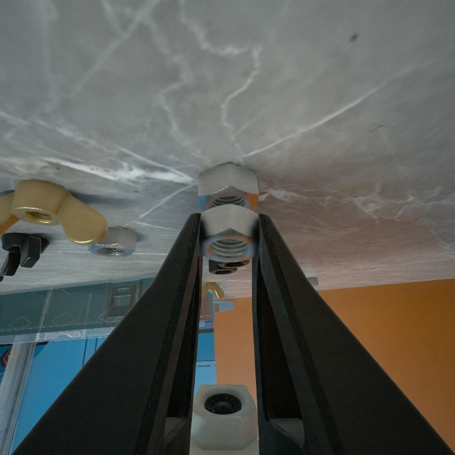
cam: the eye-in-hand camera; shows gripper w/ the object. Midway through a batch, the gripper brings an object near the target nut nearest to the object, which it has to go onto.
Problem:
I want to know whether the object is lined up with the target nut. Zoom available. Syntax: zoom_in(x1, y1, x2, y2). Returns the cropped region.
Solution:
zoom_in(180, 190, 280, 290)
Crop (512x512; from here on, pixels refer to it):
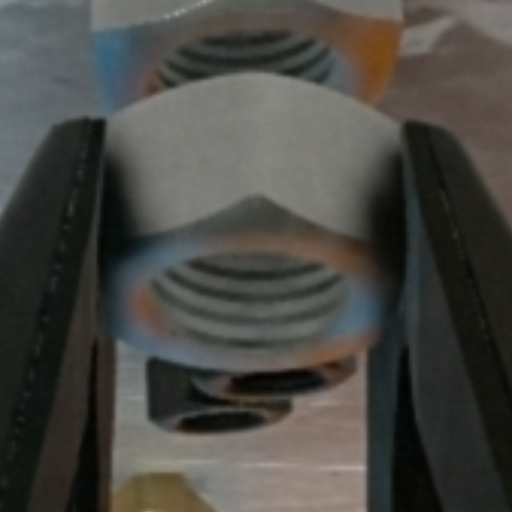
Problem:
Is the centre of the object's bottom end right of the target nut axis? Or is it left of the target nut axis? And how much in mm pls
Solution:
0.2 mm left
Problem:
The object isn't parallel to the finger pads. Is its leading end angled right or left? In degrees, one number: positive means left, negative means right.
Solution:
0
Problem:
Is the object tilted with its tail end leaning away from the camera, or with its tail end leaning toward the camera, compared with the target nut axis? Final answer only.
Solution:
Toward
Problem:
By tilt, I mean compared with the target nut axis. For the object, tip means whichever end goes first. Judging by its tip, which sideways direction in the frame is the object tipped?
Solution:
Right
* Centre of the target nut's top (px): (246, 86)
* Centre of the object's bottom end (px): (250, 166)
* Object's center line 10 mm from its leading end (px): (250, 281)
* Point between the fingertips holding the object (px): (250, 177)
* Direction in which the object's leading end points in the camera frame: [0.01, -0.84, 0.54]
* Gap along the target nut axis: 6.9 mm
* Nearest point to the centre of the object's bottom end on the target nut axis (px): (253, 165)
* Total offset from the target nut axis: 0.2 mm
